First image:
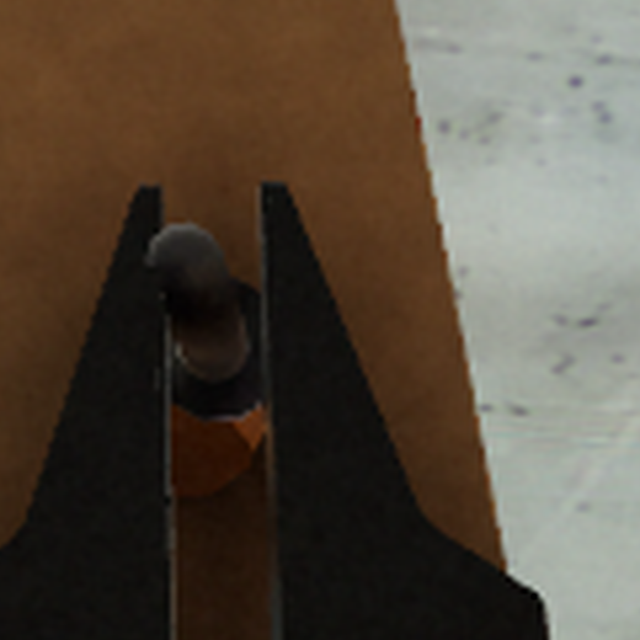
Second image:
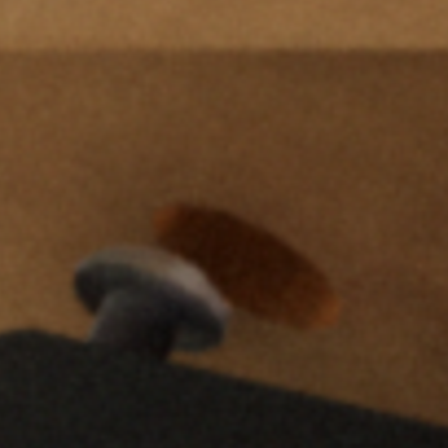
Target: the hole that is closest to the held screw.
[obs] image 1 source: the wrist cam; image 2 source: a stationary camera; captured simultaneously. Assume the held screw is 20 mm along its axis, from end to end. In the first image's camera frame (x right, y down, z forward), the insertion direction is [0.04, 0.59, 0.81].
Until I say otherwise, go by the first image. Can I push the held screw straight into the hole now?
No. Swing the held screw's rear end 13° farther from the camera, pivoting on its leading end. Shift the held screw 3 mm left and 2 mm closer to the camera. Then push it straight in.
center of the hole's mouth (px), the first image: (176, 412)
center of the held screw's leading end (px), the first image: (215, 355)
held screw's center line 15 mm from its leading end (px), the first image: (210, 292)
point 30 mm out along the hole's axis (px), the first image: (155, 171)
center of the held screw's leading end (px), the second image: (159, 276)
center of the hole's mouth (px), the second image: (241, 266)
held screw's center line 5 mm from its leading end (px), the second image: (130, 337)
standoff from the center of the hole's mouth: 4 mm
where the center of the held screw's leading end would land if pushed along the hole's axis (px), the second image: (195, 231)
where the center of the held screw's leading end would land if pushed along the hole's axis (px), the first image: (216, 383)

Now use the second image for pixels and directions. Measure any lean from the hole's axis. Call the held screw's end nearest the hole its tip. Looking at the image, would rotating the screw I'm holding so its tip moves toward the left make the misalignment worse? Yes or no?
Yes
